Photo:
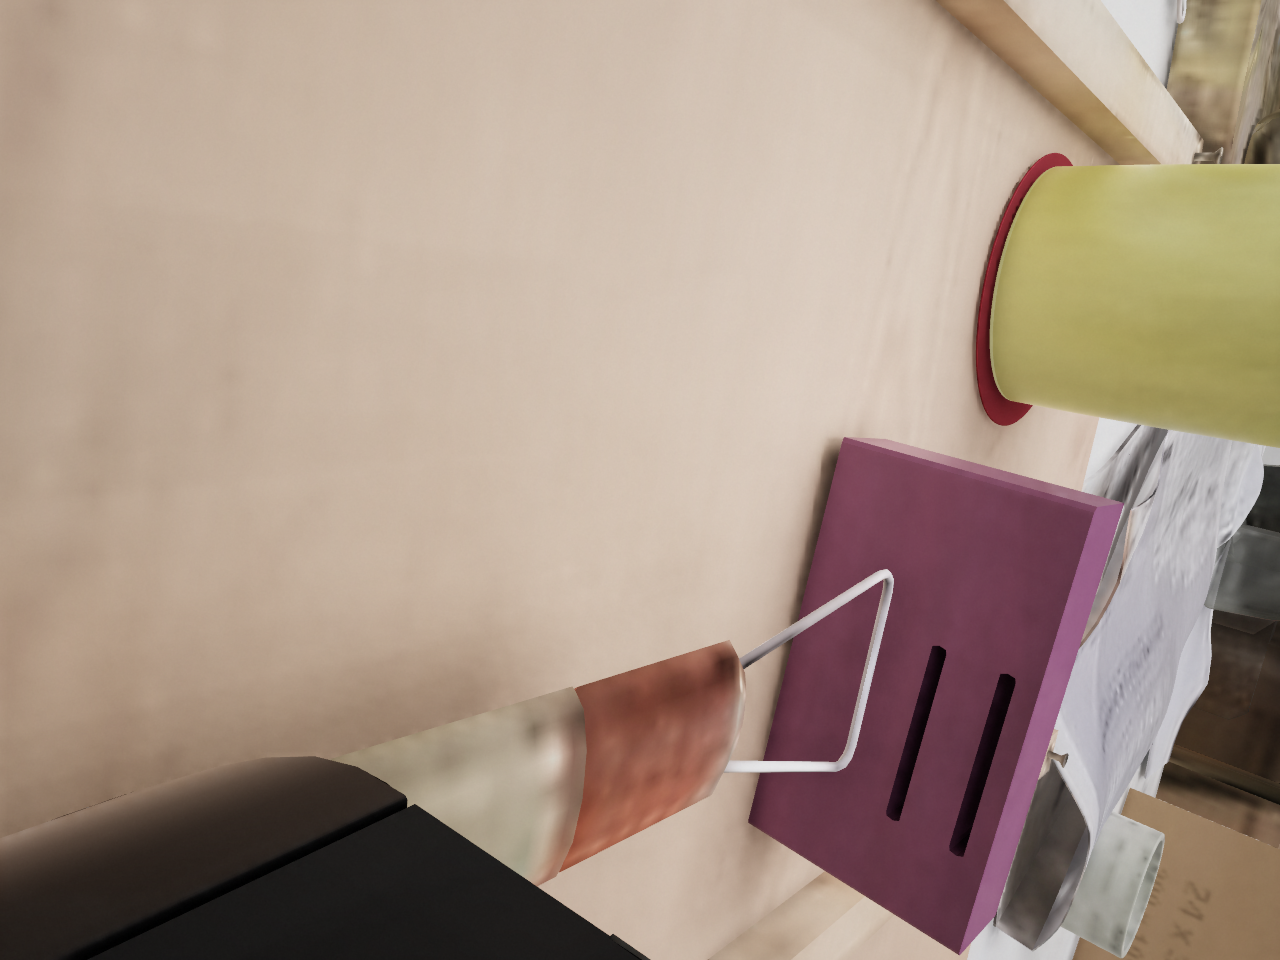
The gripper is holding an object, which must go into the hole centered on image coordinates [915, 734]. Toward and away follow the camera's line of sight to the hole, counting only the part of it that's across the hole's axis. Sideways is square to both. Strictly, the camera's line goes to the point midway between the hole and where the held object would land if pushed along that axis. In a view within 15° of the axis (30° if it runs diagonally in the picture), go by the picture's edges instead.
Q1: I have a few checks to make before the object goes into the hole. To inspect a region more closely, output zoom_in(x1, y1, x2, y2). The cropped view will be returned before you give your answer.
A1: zoom_in(340, 180, 1120, 960)
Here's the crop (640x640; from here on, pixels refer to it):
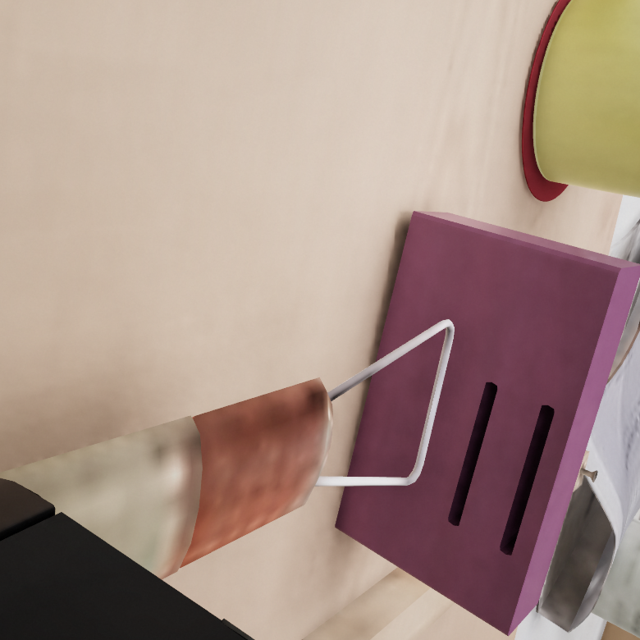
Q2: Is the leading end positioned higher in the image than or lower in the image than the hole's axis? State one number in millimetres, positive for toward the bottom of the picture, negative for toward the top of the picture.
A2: -16.3
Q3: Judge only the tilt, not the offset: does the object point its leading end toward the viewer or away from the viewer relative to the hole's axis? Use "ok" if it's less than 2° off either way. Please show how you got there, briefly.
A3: Leading end at (436, 400)
50 mm back along its center line: (313, 453)
If it were straight, that would be at (321, 444)
The difference has a component of 10.3 px away from the viewer
At about 4.03 px/mm, that's 10.3 / 4.03 = 2.6 mm
Its tail end leans asin(2.6 / 50) = 3° that way, so its leading end points toward the viewer
Final answer: toward
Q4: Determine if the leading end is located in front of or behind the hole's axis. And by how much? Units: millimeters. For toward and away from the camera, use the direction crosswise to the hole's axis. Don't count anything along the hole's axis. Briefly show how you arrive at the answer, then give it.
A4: Leading end at (436, 400), hole at (472, 455)
Gap along the axis ≈ 34.5 mm
Pushed straight in, it lands at (491, 379)
Its miss has a component of 53.4 px toward the viewer
Scale that way ≈ 3.19 px/mm
Offset = 53.4 / 3.19 = 16.7 mm
Final answer: 16.7 mm in front
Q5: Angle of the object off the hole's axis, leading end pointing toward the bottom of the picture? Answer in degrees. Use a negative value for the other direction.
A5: -1
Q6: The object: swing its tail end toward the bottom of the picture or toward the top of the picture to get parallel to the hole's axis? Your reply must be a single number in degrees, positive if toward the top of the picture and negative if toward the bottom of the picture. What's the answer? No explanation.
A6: 1
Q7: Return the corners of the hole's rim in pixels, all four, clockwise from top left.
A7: (486, 380), (498, 385), (458, 528), (447, 521)
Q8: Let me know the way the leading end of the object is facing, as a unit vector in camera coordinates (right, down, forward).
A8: [0.67, -0.05, 0.74]
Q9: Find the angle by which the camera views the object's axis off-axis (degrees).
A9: 31
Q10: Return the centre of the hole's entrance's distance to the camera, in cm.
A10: 23.0 cm
